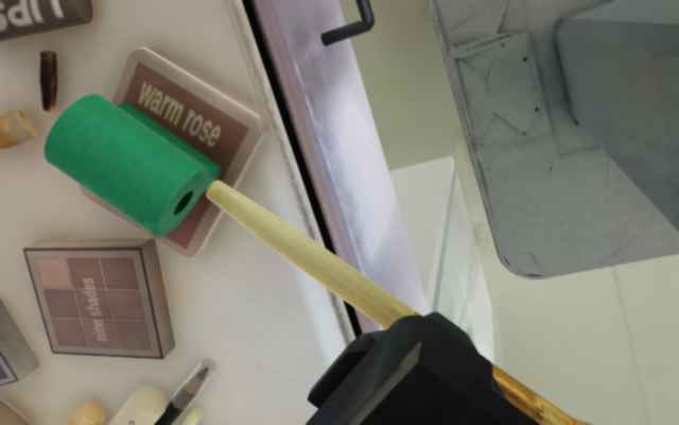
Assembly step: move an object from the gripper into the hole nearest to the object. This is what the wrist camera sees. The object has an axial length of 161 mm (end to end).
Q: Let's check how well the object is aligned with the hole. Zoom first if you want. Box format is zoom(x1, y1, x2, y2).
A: zoom(140, 120, 300, 280)
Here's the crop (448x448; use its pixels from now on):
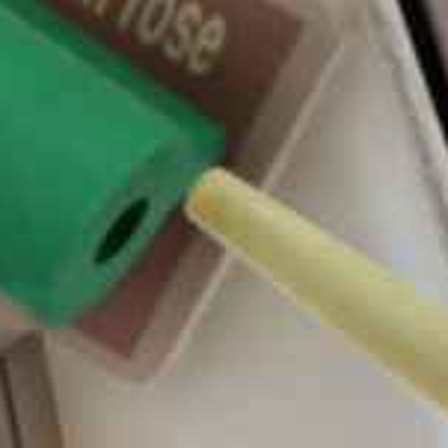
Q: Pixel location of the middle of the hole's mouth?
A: (122, 231)
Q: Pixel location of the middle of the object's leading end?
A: (197, 187)
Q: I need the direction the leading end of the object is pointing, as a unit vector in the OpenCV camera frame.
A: [-0.83, -0.56, 0.00]
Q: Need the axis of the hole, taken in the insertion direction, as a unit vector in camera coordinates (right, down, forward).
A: [-0.83, -0.56, 0.00]
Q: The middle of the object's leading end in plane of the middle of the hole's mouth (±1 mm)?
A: No
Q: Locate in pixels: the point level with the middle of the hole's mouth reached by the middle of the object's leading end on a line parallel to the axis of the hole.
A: (161, 162)
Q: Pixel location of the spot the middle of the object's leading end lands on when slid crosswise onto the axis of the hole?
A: (157, 256)
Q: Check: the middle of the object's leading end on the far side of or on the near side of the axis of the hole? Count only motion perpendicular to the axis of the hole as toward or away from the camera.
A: Near side
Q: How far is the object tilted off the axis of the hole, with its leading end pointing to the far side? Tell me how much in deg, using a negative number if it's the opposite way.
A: 0
